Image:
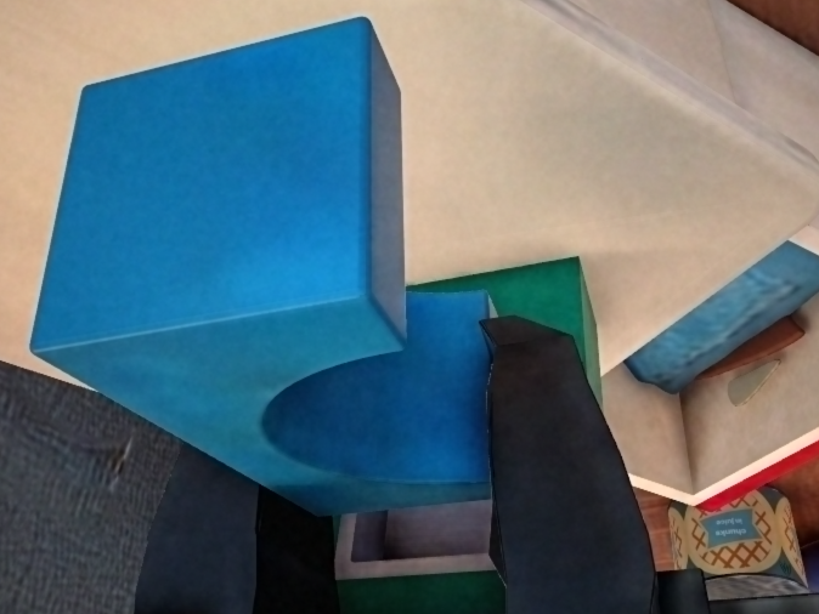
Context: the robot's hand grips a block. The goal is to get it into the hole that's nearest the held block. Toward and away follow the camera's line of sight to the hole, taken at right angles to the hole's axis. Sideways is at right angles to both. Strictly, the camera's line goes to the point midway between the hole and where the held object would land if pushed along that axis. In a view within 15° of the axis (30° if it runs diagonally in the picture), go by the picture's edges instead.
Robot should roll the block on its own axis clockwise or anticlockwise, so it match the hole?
clockwise
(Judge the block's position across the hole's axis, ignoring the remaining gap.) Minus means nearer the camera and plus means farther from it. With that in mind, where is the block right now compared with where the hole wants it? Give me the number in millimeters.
-3 mm
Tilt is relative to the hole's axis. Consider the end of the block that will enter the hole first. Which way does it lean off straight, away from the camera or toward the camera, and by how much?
Away from the camera, 13.3°
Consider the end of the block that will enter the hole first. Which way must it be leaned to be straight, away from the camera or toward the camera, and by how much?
Toward the camera, 13.3°
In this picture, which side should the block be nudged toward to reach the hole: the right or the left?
It should be nudged toward the left.
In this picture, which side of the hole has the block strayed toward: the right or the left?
It has strayed toward the right.
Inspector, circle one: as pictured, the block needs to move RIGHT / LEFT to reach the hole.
Left
